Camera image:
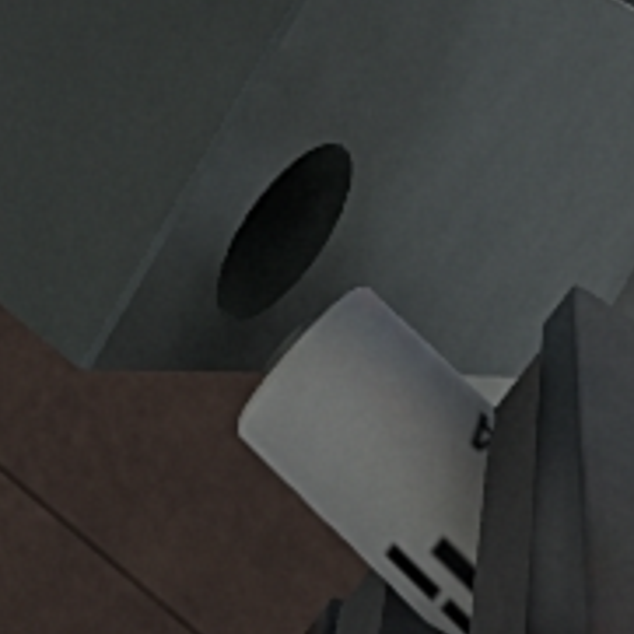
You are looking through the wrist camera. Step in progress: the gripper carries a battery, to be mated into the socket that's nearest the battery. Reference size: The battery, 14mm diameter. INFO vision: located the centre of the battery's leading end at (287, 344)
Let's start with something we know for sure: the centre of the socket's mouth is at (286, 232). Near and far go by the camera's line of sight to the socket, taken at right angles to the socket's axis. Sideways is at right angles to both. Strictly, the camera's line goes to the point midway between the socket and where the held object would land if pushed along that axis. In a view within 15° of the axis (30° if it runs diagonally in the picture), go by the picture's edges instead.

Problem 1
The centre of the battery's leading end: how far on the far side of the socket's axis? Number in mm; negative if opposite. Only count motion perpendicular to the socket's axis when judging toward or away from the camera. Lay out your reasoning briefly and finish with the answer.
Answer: Leading end at (287, 344), socket at (286, 232)
Gap along the axis ≈ 3.6 mm
Pushed straight in, it lands at (252, 317)
Its miss has a component of 20.8 px farther from the camera
Scale that way ≈ 5.32 px/mm
Offset = 20.8 / 5.32 = 3.9 mm
=> 3.9
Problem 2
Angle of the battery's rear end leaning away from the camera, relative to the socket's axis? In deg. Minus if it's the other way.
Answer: 14
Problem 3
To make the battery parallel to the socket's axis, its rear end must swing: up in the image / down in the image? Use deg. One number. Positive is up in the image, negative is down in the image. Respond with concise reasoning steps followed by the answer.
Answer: Leading end at (287, 344)
10 mm back along its center line: (386, 439)
If it were straight, that would be at (391, 422)
The difference has a component of 17.4 px down in the image
At about 14.31 px/mm, that's 17.4 / 14.31 = 1.2 mm
Its rear end leans asin(1.2 / 10) = 7° that way, so its leading end points up in the image
=> 7
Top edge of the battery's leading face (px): (349, 274)
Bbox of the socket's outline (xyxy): [216, 143, 352, 321]
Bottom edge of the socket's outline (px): (225, 318)
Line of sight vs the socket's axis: 66°
